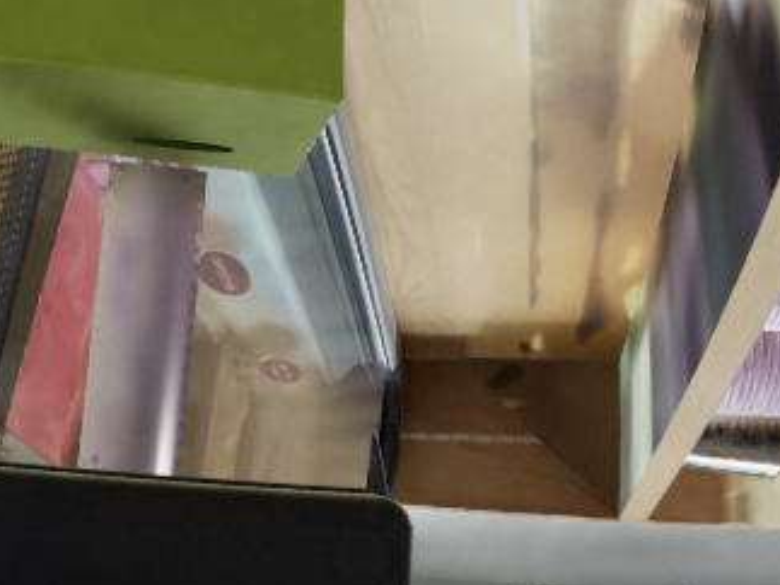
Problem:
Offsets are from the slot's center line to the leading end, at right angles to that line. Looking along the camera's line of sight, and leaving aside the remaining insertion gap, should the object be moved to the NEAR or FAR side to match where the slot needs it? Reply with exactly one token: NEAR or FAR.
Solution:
NEAR

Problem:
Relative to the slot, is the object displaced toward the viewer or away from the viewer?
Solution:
Away from the viewer

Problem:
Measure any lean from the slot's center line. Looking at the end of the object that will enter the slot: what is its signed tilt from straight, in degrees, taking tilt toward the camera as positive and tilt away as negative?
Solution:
5°

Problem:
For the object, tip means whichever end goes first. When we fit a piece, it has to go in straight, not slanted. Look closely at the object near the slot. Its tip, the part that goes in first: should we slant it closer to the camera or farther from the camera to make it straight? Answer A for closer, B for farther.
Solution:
B

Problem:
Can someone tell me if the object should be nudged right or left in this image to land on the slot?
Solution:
It should be nudged right.
